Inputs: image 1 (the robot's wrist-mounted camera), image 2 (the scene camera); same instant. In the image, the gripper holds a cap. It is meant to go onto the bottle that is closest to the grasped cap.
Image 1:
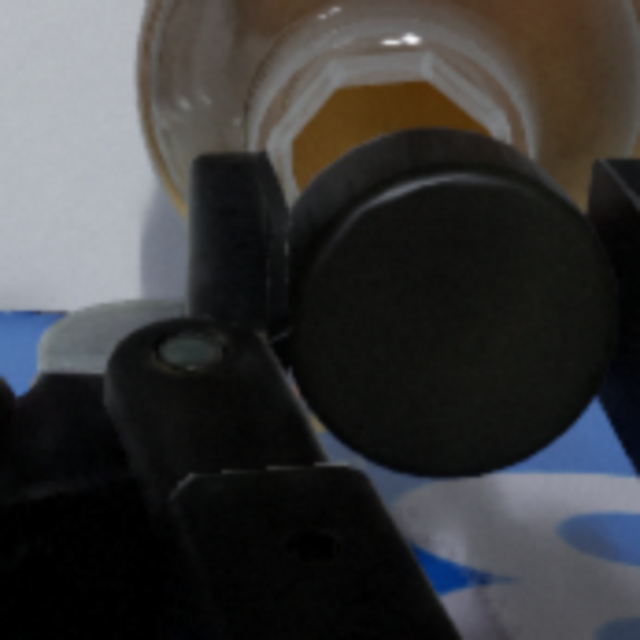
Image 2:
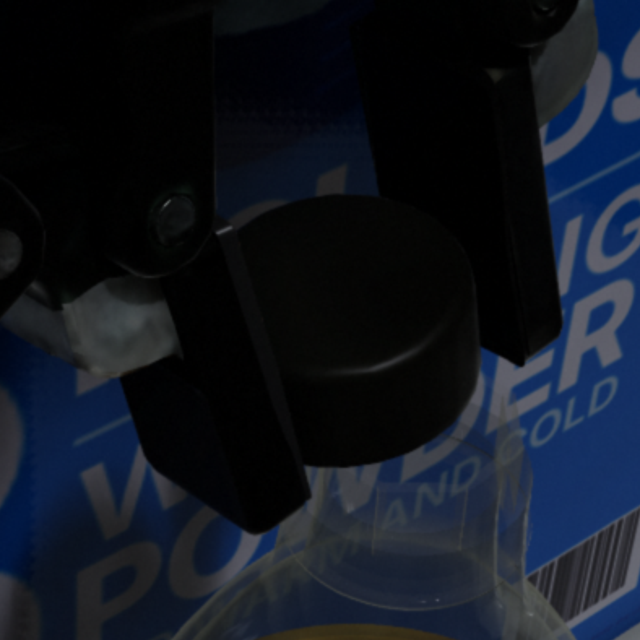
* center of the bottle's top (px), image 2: (414, 419)
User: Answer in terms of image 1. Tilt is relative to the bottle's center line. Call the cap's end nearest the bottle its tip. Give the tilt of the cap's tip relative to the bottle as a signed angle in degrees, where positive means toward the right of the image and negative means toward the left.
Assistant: -9°
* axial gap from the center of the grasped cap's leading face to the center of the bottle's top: 3.7 mm
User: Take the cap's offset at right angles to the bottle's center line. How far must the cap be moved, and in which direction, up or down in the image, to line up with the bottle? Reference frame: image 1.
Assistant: 8.0 mm up
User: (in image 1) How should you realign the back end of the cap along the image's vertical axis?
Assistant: Tilt it up
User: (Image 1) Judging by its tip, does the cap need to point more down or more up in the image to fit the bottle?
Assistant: down
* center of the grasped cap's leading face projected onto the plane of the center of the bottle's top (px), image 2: (341, 393)
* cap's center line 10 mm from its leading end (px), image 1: (448, 316)
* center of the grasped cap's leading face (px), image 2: (344, 368)
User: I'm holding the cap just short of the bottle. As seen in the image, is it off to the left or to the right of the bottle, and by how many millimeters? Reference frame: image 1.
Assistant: To the right, 3.6 mm
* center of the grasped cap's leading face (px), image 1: (427, 282)
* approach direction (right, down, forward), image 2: [-0.07, 0.71, 0.70]
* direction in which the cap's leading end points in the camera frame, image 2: [0.07, 0.65, 0.76]
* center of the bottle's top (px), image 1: (391, 189)
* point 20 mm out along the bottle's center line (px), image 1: (389, 239)
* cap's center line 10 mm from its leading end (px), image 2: (337, 301)
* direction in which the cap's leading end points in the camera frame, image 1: [-0.01, -0.21, 0.98]
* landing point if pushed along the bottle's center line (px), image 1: (427, 272)
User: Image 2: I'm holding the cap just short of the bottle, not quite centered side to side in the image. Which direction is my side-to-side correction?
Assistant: Rightward.
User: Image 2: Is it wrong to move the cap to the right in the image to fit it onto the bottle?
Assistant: No
